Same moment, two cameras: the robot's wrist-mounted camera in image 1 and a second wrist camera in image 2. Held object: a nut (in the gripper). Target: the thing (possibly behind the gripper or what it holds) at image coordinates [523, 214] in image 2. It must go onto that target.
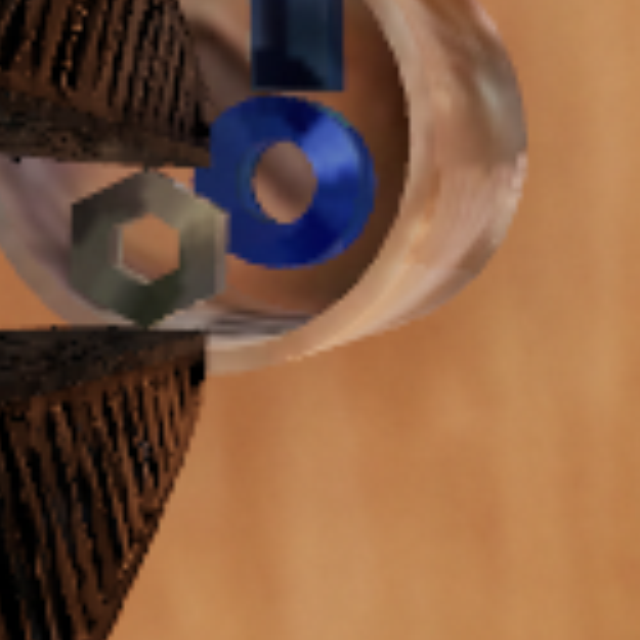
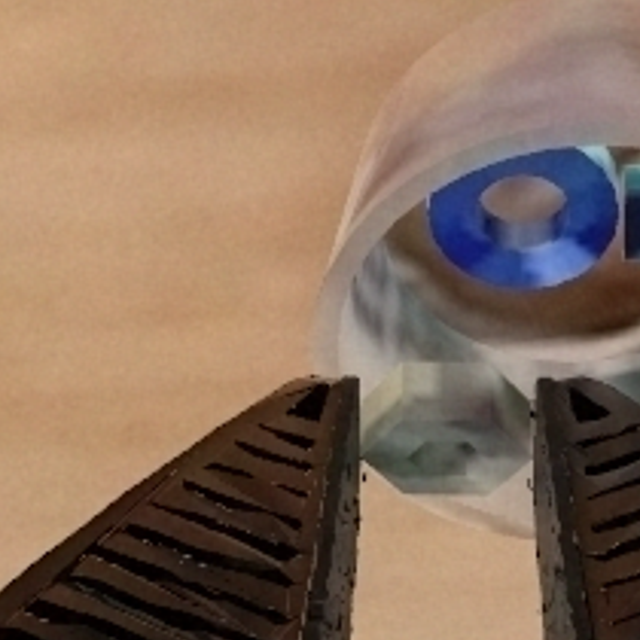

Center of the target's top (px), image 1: (274, 181)
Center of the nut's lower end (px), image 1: (155, 248)
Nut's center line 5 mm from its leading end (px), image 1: (144, 248)
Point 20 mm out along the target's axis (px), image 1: (166, 174)
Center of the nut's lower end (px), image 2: (446, 401)
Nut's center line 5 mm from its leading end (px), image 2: (446, 458)
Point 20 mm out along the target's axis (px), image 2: (526, 369)
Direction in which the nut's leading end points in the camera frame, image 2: [0.04, -0.81, 0.58]
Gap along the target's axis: 23.0 mm
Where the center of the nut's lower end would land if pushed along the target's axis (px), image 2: (450, 221)
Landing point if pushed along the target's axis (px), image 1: (281, 248)
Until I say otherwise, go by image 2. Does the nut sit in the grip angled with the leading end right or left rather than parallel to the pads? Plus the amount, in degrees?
0°
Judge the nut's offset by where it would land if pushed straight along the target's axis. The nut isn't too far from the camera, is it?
Yes, it is.
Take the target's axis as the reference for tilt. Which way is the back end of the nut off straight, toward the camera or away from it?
Away from the camera, by 18°.
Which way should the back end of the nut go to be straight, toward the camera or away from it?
Toward the camera, by 18°.
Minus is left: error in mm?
-6.1 mm
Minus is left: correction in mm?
6.1 mm
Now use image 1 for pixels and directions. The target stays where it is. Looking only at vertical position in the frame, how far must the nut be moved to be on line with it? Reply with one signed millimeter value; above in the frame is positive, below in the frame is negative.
+6.1 mm
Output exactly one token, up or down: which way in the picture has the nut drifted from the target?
down
